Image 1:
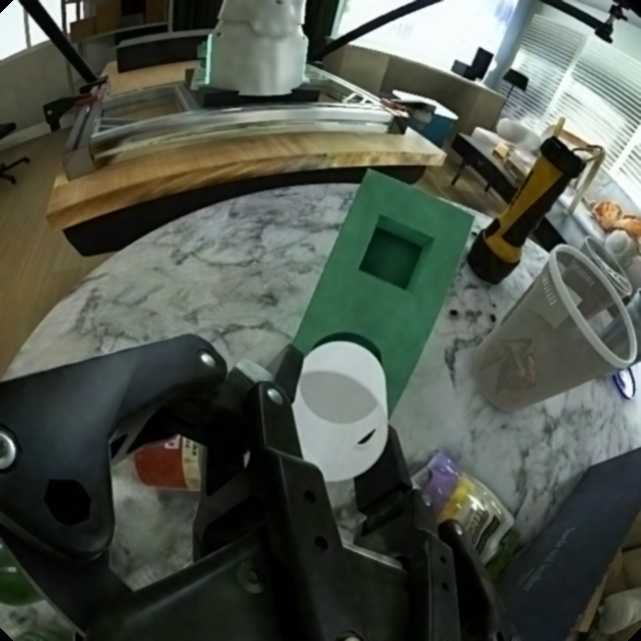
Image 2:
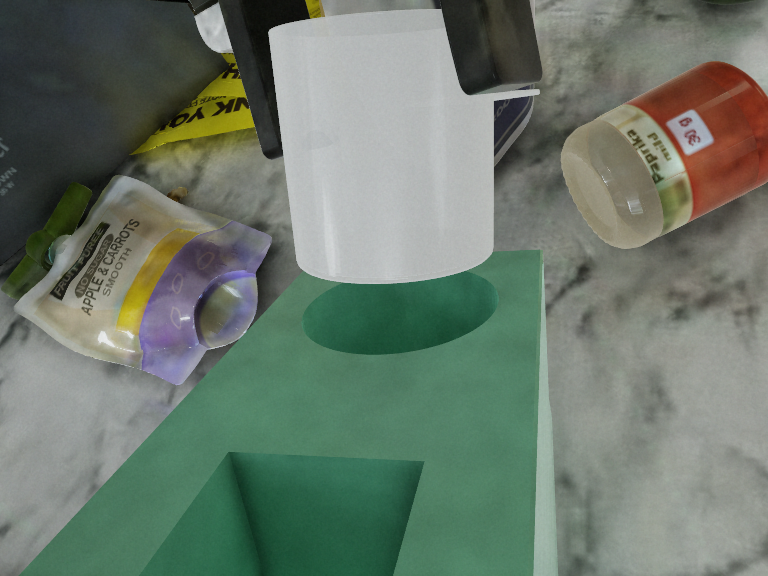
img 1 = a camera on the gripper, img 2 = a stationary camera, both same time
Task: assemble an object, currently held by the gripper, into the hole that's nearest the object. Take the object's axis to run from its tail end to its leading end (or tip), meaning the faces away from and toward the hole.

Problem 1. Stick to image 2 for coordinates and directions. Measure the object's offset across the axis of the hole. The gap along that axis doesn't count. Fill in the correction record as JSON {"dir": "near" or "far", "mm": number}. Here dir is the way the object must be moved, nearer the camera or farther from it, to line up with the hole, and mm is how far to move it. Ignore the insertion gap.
{"dir": "near", "mm": 1.9}

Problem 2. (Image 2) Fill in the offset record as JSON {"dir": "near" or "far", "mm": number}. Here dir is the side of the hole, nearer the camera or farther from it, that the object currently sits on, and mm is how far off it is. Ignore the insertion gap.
{"dir": "far", "mm": 1.9}

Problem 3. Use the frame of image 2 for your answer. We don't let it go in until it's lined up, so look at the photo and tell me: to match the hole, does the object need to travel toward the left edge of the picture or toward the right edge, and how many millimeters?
Toward the left edge, 0.6 mm

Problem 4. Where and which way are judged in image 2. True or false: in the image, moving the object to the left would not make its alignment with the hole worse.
True

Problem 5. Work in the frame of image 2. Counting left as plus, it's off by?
-0.6 mm

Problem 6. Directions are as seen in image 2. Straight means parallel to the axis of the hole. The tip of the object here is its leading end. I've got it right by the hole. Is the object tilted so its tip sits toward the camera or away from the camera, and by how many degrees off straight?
Tip toward the camera, 5°

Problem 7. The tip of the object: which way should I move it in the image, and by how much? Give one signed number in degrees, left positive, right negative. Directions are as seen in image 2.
-4°

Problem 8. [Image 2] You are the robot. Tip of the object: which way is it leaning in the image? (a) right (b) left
b

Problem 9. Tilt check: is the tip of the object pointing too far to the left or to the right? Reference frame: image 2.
left
